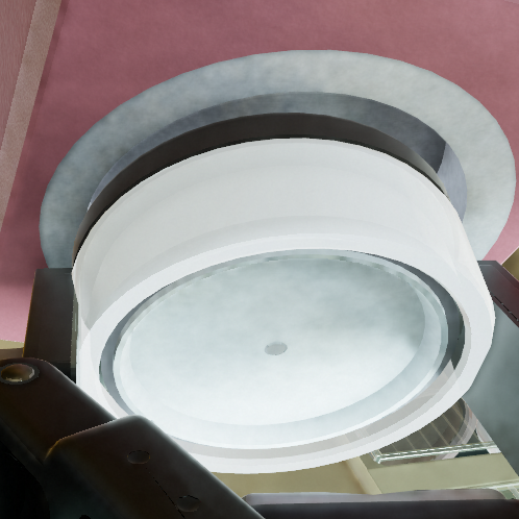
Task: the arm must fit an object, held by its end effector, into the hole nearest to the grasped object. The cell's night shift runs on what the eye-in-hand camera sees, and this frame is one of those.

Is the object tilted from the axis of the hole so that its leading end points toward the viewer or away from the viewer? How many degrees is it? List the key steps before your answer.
Leading end at (258, 255)
20 mm back along its center line: (274, 340)
If it were straight, that would be at (271, 344)
The difference has a component of 4.0 px toward the viewer
At about 3.01 px/mm, that's 4.0 / 3.01 = 1.3 mm
Its tail end leans asin(1.3 / 20) = 4° that way, so its leading end points away from the viewer
Answer: Away, 4°
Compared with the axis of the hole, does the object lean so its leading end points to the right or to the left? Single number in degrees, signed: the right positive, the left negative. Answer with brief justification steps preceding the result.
Leading end at (258, 255)
20 mm back along its center line: (274, 340)
If it were straight, that would be at (271, 344)
The difference has a component of 3.2 px to the right
At about 5.76 px/mm, that's 3.2 / 5.76 = 0.6 mm
Its tail end leans asin(0.6 / 20) = 2° that way, so its leading end points to the left
Answer: -2
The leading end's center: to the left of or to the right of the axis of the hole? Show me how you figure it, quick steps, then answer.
Leading end at (258, 255), hole at (271, 233)
Gap along the axis ≈ 5.0 mm
Pushed straight in, it lands at (255, 234)
Its miss has a component of 16.1 px to the left
Scale that way ≈ 5.25 px/mm
Offset = 16.1 / 5.25 = 3.1 mm
Answer: Left
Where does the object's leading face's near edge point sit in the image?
(235, 113)
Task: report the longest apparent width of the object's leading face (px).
380 px
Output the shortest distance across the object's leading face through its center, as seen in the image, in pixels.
248 px
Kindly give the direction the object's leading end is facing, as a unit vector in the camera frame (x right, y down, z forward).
[-0.03, -0.74, 0.67]
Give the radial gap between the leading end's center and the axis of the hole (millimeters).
3.1 mm
